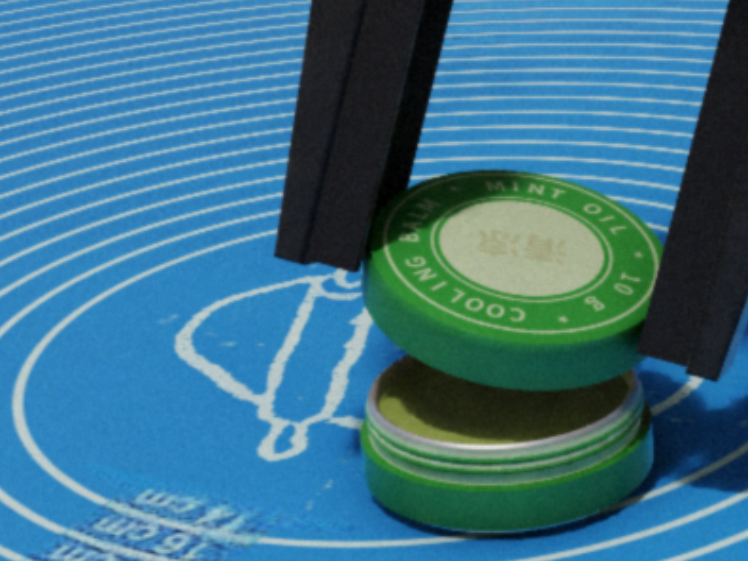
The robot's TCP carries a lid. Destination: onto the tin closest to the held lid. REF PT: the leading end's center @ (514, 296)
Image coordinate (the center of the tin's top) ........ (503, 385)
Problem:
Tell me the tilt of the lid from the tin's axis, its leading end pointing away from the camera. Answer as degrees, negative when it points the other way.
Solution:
13
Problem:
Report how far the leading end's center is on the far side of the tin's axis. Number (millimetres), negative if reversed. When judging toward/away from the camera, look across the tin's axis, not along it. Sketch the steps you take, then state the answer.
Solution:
Leading end at (514, 296), tin at (503, 385)
Gap along the axis ≈ 11.0 mm
Pushed straight on, it lands at (518, 362)
Its miss has a component of 21.9 px farther from the camera
Scale that way ≈ 2.79 px/mm
Offset = 21.9 / 2.79 = 7.8 mm
So: 7.8
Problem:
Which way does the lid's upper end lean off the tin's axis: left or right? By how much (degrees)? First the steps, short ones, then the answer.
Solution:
Leading end at (514, 296)
10 mm back along its center line: (522, 241)
If it were straight, that would be at (510, 234)
The difference has a component of 12.1 px right
At about 6.73 px/mm, that's 12.1 / 6.73 = 1.8 mm
Its upper end leans asin(1.8 / 10) = 10° that way, so its leading end points left
So: 10° right
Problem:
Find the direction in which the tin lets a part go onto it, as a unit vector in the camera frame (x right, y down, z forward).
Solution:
[0.05, 0.90, 0.43]
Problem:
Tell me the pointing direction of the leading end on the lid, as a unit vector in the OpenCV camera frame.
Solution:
[-0.15, 0.78, 0.60]
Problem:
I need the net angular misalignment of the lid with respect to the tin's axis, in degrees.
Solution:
16
